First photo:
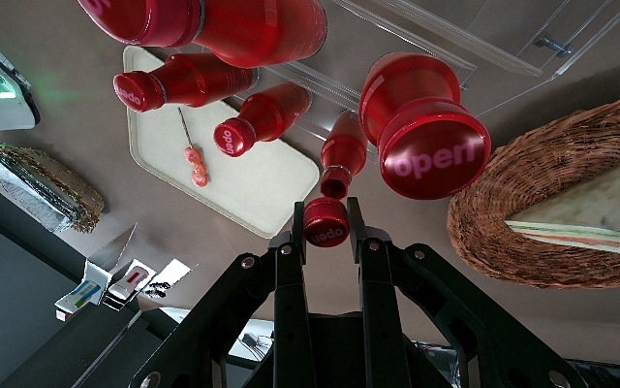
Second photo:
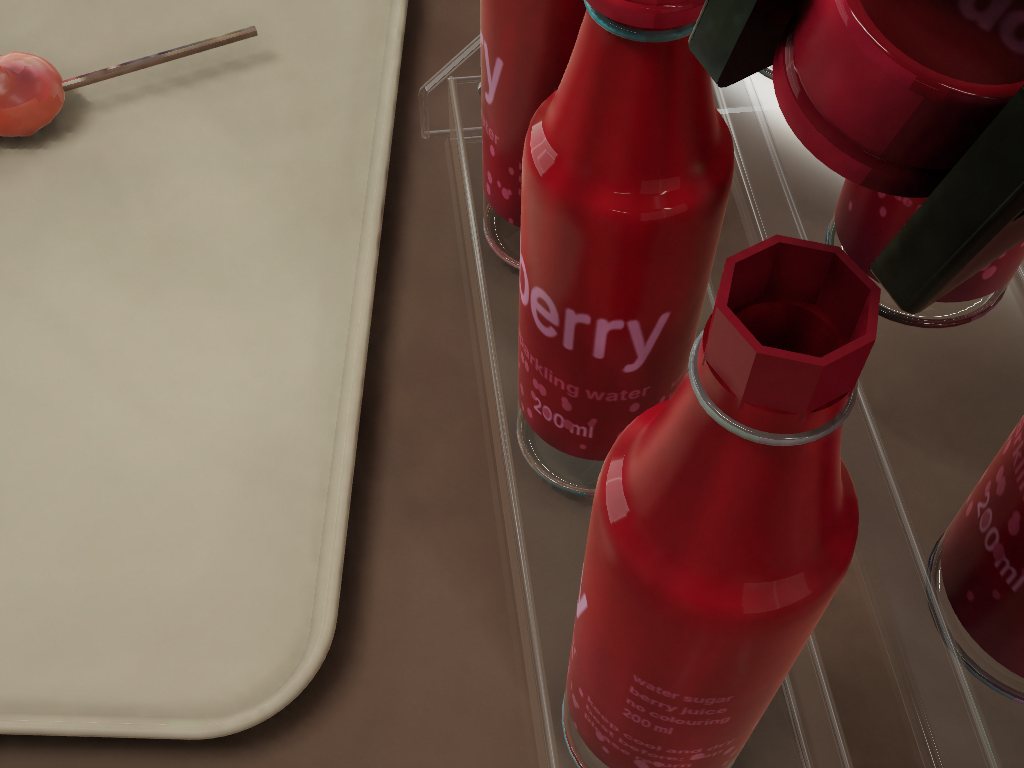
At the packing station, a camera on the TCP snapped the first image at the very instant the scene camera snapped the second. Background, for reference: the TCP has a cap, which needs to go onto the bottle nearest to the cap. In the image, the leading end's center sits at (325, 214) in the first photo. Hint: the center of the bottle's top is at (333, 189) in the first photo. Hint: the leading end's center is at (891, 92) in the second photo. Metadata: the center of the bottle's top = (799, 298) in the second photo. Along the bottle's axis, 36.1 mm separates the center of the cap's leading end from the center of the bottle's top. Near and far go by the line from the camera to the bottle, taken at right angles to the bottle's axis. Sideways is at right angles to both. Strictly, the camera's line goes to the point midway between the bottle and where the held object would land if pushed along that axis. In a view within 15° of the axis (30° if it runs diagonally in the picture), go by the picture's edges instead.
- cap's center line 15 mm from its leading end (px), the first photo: (326, 231)
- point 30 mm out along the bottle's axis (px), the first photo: (326, 213)
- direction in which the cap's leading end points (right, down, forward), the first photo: [0.02, -0.58, 0.82]
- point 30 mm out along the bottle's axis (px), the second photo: (852, 143)
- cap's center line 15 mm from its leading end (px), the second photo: (952, 5)
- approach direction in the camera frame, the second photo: [-0.01, 0.56, 0.83]
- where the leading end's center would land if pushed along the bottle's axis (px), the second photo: (821, 285)
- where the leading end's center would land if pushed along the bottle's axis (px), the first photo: (333, 185)
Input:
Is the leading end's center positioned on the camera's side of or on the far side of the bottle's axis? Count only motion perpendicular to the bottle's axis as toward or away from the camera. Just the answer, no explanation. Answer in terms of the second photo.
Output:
far side
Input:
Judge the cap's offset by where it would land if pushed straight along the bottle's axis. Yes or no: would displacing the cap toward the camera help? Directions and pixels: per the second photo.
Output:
Yes
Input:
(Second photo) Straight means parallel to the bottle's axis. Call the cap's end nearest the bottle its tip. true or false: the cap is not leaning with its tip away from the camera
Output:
false
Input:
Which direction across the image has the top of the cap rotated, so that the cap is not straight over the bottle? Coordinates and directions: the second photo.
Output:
Right
